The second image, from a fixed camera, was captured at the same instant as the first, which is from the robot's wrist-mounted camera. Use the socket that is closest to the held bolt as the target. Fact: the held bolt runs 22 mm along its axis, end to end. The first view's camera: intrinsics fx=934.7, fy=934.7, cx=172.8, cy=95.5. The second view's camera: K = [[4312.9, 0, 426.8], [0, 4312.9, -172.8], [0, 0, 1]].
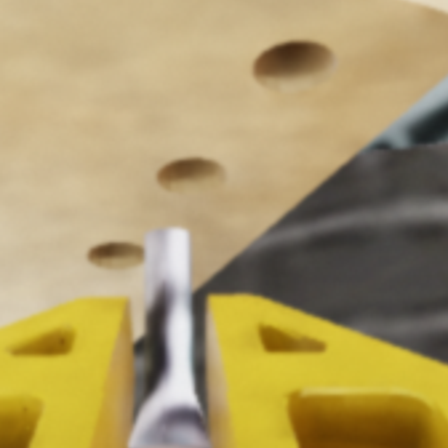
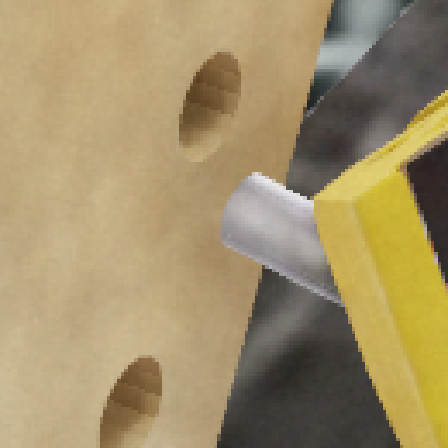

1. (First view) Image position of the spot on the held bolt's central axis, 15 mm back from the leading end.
[168, 376]
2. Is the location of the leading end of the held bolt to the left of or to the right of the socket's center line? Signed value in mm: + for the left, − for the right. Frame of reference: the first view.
3
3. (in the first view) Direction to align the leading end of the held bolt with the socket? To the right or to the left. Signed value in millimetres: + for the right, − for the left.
3
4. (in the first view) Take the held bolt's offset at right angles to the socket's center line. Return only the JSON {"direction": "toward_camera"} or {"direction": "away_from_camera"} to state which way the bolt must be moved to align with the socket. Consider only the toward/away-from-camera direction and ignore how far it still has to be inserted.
{"direction": "toward_camera"}
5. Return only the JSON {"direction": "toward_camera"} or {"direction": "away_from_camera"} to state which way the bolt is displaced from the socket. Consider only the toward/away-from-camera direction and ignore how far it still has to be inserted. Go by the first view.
{"direction": "away_from_camera"}
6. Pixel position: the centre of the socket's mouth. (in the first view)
[192, 176]
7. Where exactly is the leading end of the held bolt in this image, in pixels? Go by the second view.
[240, 209]
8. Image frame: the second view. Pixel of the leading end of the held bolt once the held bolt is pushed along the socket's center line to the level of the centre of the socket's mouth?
[185, 189]
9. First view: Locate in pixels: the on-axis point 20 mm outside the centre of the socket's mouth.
[199, 359]
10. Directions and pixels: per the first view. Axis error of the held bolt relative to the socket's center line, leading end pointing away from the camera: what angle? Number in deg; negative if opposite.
-8
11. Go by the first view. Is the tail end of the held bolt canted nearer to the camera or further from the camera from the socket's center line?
Further
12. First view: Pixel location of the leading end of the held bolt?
[167, 235]
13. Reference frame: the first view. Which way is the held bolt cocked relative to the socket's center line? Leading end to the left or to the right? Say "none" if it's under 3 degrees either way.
none
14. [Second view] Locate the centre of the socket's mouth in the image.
[210, 106]
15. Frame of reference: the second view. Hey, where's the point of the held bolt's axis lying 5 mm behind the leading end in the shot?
[302, 240]
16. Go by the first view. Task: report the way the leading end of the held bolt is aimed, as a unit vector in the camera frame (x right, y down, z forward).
[-0.01, -0.89, 0.45]
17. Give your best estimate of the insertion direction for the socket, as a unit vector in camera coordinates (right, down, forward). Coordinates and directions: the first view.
[-0.03, -0.82, 0.57]
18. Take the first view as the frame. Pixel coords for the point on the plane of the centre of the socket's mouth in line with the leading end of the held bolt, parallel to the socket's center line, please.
[166, 200]
